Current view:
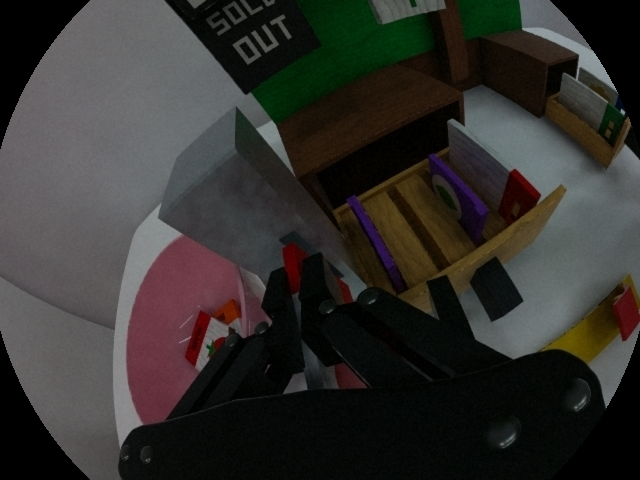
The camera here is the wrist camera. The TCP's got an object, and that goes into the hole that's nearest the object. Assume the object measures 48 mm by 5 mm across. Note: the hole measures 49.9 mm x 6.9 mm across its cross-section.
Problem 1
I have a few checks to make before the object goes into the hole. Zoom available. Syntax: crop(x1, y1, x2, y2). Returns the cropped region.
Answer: crop(160, 160, 420, 420)
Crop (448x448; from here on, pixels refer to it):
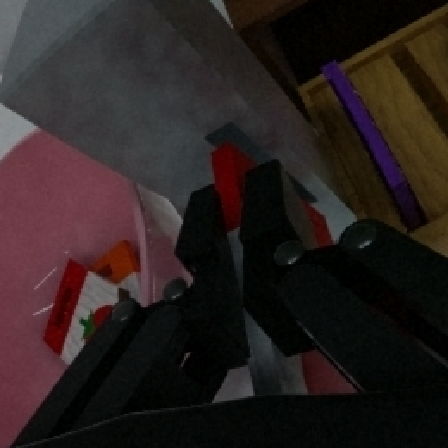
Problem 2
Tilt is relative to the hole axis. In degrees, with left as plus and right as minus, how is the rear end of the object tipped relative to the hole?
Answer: +4°
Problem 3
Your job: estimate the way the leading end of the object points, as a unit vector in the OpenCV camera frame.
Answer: [-0.22, -0.75, 0.62]
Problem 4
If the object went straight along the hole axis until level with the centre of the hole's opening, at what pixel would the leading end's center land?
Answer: [273, 178]
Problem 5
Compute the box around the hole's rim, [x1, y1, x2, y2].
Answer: [203, 120, 319, 210]
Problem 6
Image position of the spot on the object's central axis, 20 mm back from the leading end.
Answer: [297, 264]
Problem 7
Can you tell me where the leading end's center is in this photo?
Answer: [277, 190]
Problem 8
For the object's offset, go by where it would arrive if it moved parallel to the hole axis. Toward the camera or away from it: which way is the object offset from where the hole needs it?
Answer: Away
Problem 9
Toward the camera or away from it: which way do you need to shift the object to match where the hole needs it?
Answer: Toward
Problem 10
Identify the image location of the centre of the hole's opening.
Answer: [272, 175]
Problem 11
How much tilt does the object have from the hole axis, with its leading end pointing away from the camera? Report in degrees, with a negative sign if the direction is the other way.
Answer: 2
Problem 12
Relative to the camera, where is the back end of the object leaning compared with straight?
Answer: Toward the camera
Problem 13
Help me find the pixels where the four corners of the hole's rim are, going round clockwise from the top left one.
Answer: [203, 137], [231, 120], [319, 200], [299, 210]
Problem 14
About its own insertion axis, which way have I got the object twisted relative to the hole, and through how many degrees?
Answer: Counterclockwise, through 3 degrees.
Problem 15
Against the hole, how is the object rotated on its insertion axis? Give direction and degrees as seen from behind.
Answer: Anticlockwise 3°
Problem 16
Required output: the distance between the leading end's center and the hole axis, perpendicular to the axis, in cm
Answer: 0.16
